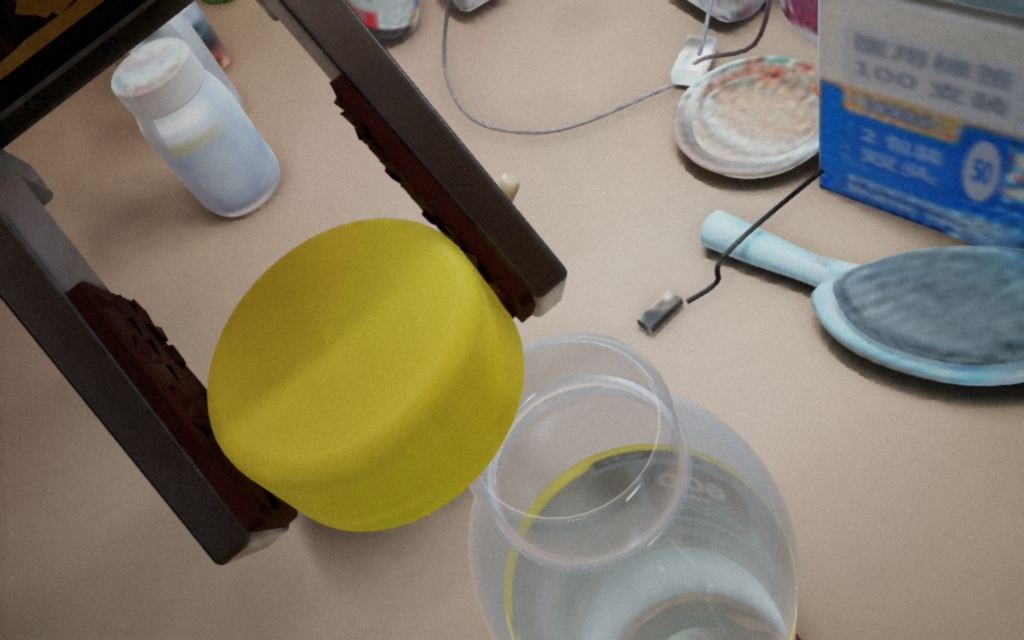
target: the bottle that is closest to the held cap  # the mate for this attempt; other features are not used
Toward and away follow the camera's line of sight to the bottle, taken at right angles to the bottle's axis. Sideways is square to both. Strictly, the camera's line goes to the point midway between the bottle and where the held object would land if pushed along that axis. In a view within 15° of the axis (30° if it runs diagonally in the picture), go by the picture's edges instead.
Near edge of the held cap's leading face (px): (455, 500)
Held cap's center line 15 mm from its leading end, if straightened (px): (347, 338)

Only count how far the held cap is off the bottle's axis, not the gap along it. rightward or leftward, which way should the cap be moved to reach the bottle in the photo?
rightward
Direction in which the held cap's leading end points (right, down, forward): [0.37, 0.51, 0.78]
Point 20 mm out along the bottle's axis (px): (529, 364)
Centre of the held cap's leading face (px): (393, 394)

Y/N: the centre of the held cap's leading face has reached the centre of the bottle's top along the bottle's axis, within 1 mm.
No
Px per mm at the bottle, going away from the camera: 5.3

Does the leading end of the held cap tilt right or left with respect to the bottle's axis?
Right

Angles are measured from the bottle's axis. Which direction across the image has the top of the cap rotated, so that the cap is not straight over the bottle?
Left
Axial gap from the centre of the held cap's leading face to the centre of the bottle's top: 0.0269 m
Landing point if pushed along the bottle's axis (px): (457, 471)
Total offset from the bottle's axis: 0.0191 m
